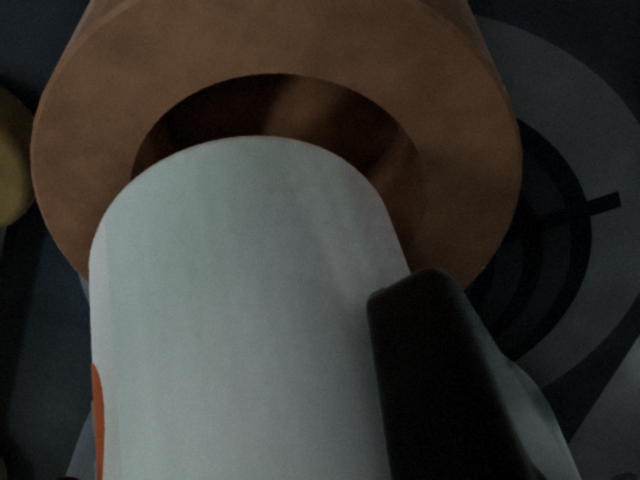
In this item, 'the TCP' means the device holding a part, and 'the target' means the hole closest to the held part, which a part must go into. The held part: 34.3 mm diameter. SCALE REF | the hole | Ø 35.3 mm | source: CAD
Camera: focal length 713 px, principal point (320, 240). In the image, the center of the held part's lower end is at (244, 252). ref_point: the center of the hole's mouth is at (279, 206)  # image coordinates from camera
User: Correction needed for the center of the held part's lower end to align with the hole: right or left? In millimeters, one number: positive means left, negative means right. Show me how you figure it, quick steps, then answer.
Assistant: Leading end at (244, 252), hole at (279, 206)
Gap along the axis ≈ 5.4 mm
Pushed straight in, it lands at (246, 222)
Its miss has a component of 32.5 px left
Scale that way ≈ 8.27 px/mm
Offset = 32.5 / 8.27 = 3.9 mm
Answer: -3.9
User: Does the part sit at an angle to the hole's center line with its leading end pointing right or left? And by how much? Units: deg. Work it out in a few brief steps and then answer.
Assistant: Leading end at (244, 252)
20 mm back along its center line: (271, 390)
If it were straight, that would be at (232, 394)
The difference has a component of 38.9 px right
At about 10.45 px/mm, that's 38.9 / 10.45 = 3.7 mm
Its tail end leans asin(3.7 / 20) = 11° that way, so its leading end points left
Answer: Left, 11°
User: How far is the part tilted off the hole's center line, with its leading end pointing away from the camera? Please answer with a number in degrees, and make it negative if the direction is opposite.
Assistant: 1
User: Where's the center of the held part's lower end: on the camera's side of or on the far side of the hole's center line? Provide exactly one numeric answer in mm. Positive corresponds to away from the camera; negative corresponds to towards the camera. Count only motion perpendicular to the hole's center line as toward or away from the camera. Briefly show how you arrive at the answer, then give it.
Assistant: Leading end at (244, 252), hole at (279, 206)
Gap along the axis ≈ 5.4 mm
Pushed straight in, it lands at (246, 222)
Its miss has a component of 18.7 px away from the camera
Scale that way ≈ 6.36 px/mm
Offset = 18.7 / 6.36 = 2.9 mm
Answer: 2.9
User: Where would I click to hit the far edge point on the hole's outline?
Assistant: (272, 306)
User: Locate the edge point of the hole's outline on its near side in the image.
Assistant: (289, 73)
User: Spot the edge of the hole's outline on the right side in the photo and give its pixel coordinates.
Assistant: (424, 214)
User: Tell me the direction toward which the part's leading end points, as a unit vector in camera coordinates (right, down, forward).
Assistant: [-0.21, -0.65, 0.73]
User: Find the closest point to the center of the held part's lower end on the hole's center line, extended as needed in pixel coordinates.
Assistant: (279, 235)
